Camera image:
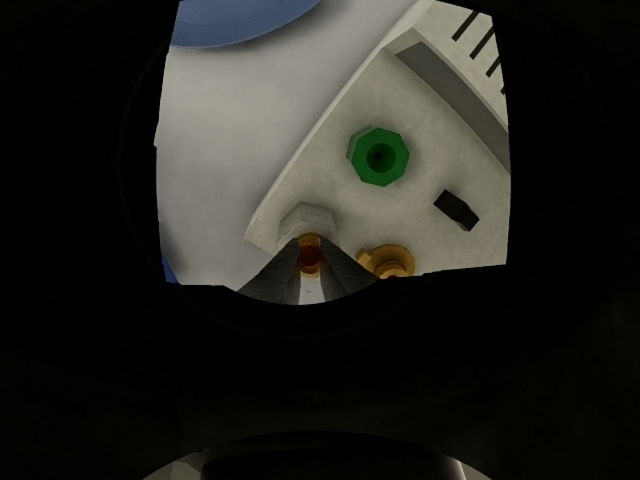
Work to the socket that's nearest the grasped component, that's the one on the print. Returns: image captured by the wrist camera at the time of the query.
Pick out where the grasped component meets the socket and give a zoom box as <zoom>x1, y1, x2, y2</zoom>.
<zoom>270, 190, 370, 290</zoom>
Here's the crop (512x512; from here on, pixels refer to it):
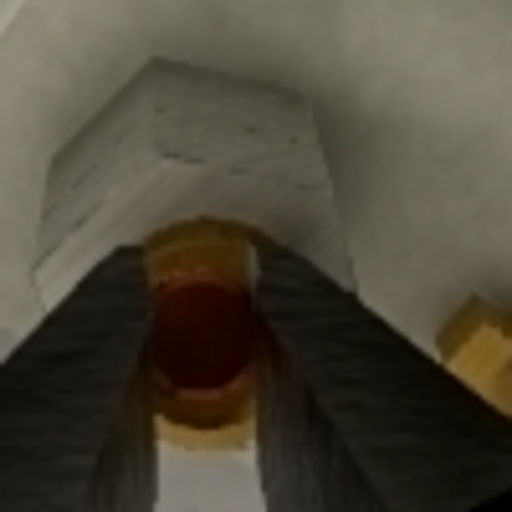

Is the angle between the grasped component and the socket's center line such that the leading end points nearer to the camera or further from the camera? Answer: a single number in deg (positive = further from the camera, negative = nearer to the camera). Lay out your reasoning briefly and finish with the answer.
Leading end at (199, 329)
10 mm back along its center line: (202, 340)
If it were straight, that would be at (202, 382)
The difference has a component of 37.1 px nearer to the camera
At about 9.64 px/mm, that's 37.1 / 9.64 = 3.8 mm
Its tail end leans asin(3.8 / 10) = 22° that way, so its leading end points further from the camera
Answer: 22

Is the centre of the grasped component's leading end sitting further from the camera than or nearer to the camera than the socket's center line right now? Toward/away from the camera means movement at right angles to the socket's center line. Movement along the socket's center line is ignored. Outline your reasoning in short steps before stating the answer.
Leading end at (199, 329), socket at (207, 369)
Gap along the axis ≈ 6.0 mm
Pushed straight in, it lands at (197, 300)
Its miss has a component of 69.9 px nearer to the camera
Scale that way ≈ 8.66 px/mm
Offset = 69.9 / 8.66 = 8.1 mm
Answer: nearer

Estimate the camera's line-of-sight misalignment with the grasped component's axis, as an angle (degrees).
6

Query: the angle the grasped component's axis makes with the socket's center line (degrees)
23
